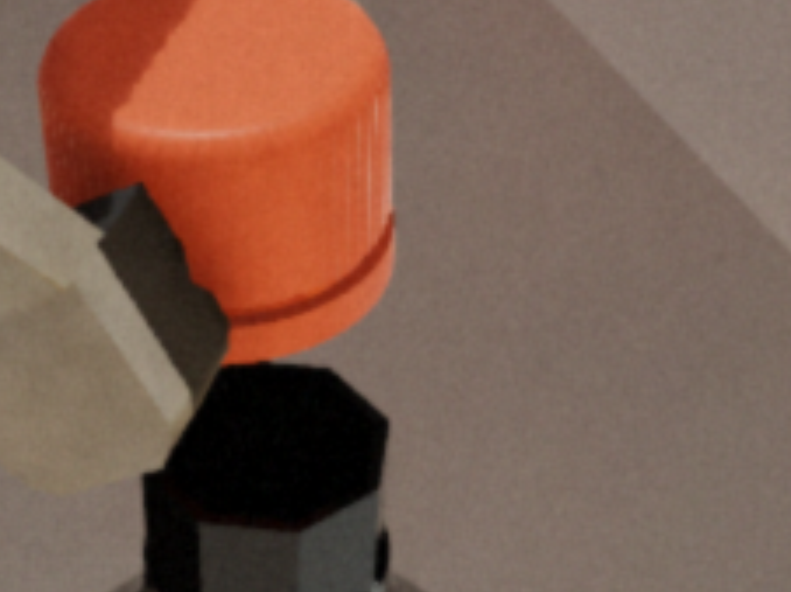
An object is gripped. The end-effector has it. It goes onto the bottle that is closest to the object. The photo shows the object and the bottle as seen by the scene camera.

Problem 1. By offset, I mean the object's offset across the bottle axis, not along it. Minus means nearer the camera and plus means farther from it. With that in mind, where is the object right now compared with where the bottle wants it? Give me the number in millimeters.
+1.6 mm
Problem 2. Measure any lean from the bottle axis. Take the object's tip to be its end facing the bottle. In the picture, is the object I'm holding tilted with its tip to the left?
No
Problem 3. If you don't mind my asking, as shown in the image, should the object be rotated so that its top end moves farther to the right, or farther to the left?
Its top end should move 2° farther to the right.
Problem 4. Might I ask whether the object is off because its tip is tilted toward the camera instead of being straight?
Yes
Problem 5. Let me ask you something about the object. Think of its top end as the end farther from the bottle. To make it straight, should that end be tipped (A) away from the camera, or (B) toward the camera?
B
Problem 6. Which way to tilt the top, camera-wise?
Toward the camera.
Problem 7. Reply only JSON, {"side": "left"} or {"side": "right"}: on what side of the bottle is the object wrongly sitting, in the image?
{"side": "left"}
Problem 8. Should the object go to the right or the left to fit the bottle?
It should go to the right.
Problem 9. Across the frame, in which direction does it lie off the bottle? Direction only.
left
